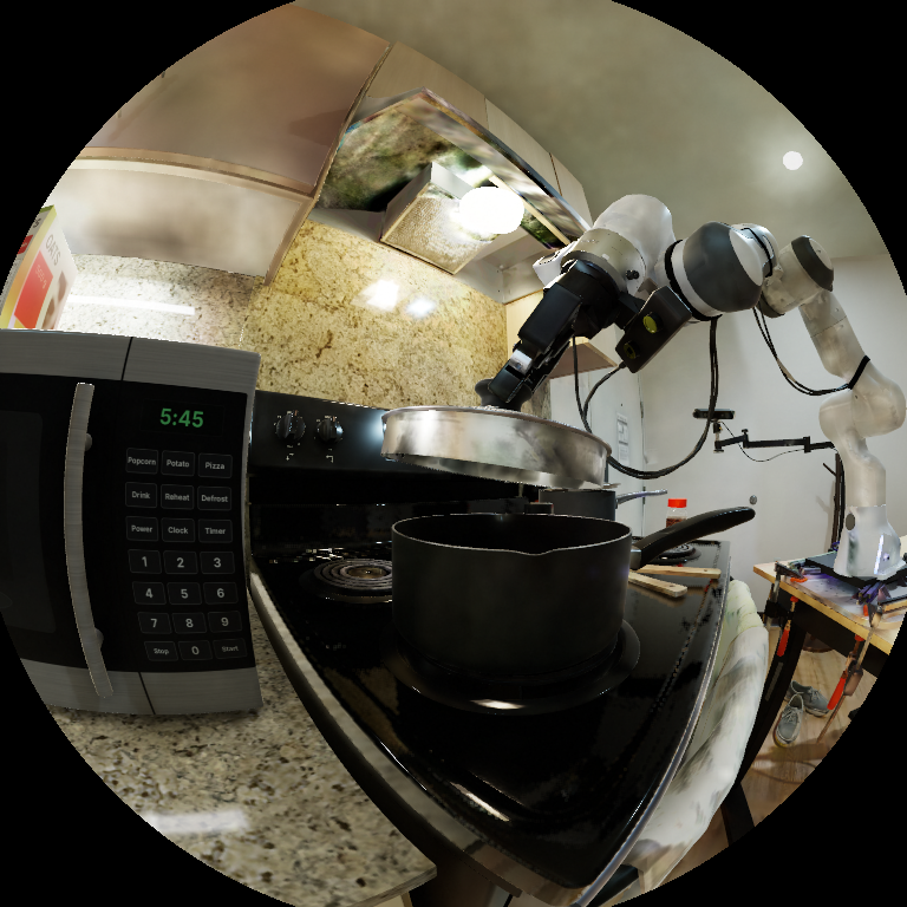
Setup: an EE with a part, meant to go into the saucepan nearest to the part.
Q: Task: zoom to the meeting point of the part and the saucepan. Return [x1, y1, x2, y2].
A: [360, 260, 830, 730]
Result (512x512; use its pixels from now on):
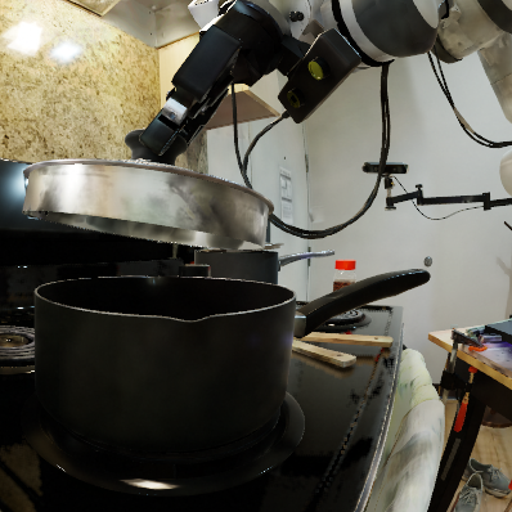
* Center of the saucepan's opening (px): (166, 291)
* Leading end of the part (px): (142, 233)
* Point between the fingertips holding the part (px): (146, 161)
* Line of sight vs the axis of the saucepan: 81.8 degrees
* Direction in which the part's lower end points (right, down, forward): [-0.16, 0.98, -0.10]
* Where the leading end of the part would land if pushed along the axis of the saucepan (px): (141, 289)
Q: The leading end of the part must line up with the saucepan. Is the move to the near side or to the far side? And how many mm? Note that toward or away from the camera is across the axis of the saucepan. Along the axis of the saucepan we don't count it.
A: Hard to tell from this view: somewhere between 15.0 mm to the near side and 15.0 mm to the far side. I'd look again from closer, or from another side.
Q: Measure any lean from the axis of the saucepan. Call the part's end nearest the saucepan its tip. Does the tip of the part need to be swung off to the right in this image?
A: Yes.
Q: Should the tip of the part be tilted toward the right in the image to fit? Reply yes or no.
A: yes
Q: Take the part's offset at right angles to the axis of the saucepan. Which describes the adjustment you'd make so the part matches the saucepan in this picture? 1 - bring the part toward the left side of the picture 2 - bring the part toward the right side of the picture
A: 2
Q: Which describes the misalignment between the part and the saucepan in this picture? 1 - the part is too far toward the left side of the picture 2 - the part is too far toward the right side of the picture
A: 1
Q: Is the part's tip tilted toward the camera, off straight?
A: Yes.
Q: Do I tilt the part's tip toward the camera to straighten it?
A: No.
